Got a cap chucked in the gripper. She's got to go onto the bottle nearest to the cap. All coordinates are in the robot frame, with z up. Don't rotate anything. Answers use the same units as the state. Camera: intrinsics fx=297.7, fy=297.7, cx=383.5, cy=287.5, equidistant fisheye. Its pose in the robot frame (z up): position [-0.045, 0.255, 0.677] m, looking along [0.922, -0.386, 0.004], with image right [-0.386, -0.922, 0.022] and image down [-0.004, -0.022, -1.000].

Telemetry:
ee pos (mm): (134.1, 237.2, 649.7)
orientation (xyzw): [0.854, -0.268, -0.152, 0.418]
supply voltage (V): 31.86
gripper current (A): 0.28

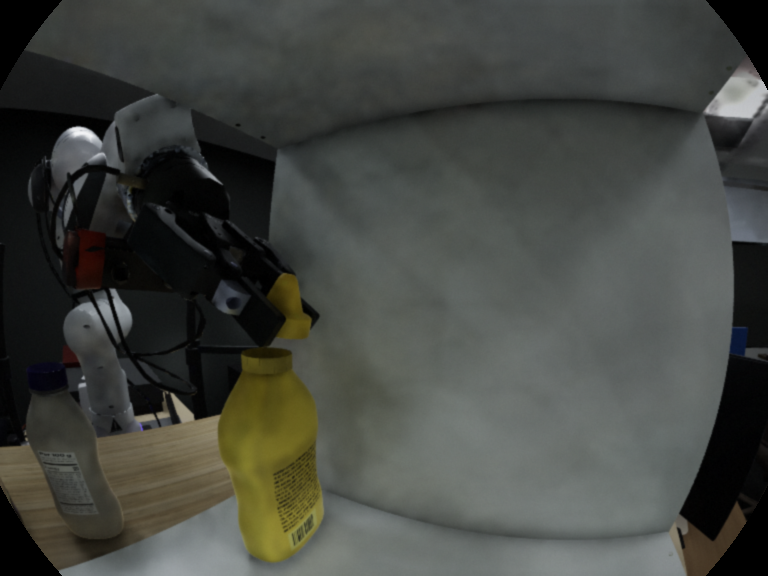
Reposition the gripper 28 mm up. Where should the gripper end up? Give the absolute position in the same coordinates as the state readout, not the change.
(134.1, 237.2, 677.7)
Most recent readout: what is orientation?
[0.854, -0.268, -0.152, 0.418]
